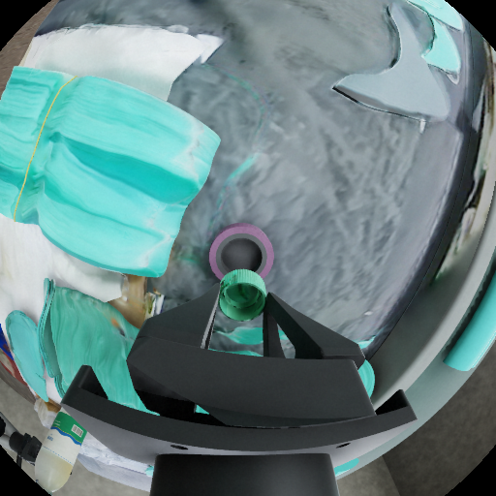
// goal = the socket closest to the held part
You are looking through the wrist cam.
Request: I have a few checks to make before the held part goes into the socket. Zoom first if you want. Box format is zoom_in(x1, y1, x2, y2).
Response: zoom_in(170, 180, 300, 310)
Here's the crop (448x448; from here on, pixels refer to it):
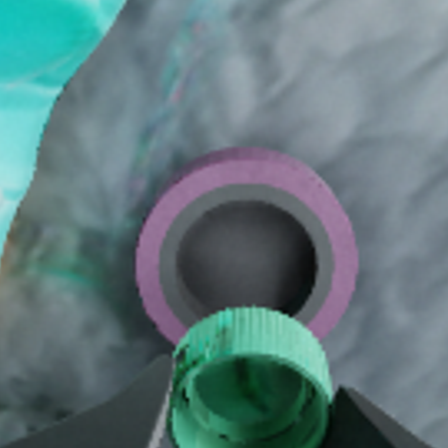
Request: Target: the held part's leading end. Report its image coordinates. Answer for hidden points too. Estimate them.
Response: (248, 374)
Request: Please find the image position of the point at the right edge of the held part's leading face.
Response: (326, 367)
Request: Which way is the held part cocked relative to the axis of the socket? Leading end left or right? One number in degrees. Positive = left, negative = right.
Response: -2
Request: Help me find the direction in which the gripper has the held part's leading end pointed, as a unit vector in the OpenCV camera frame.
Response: [-0.04, -0.37, 0.93]
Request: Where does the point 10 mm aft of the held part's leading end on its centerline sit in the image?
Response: (249, 402)
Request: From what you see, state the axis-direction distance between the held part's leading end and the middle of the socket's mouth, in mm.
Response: 33
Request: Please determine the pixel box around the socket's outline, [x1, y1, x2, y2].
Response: [175, 199, 317, 334]
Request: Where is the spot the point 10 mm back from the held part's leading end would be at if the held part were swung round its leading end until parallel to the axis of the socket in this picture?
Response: (250, 399)
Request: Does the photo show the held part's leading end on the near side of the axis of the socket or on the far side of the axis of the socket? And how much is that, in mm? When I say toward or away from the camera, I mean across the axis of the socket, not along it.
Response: 10 mm to the far side
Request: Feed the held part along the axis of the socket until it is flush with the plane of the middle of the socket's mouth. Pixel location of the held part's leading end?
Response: (242, 308)
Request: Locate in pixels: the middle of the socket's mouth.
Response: (246, 269)
